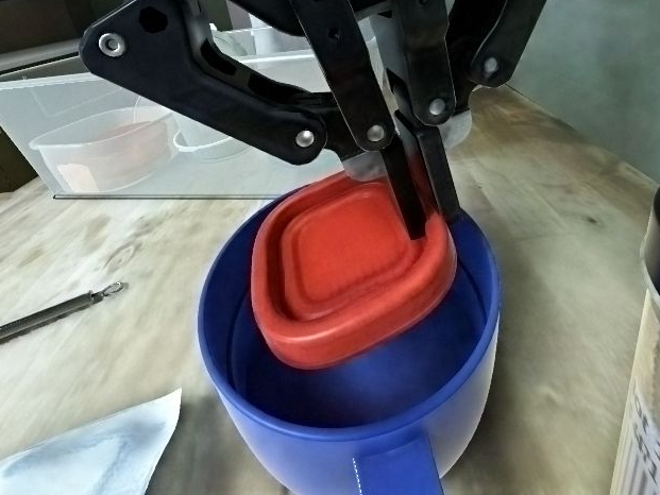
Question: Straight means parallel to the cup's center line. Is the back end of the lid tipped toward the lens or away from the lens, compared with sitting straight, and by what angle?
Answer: Toward the lens, 2°

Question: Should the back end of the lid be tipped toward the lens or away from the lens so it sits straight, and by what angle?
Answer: Away from the lens, 2°

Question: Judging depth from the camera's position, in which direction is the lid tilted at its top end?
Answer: Toward the camera's position

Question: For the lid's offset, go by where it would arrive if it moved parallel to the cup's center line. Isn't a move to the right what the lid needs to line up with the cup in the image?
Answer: No

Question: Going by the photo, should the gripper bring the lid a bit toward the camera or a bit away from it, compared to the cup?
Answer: A bit away from the camera, 4.2 mm.

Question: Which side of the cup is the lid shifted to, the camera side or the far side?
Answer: The camera side, 4.2 mm.

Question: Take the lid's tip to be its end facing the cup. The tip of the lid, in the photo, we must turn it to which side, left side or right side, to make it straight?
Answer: left

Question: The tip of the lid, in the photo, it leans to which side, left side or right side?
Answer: right

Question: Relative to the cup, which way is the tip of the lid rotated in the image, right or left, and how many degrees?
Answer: Right, 12 degrees
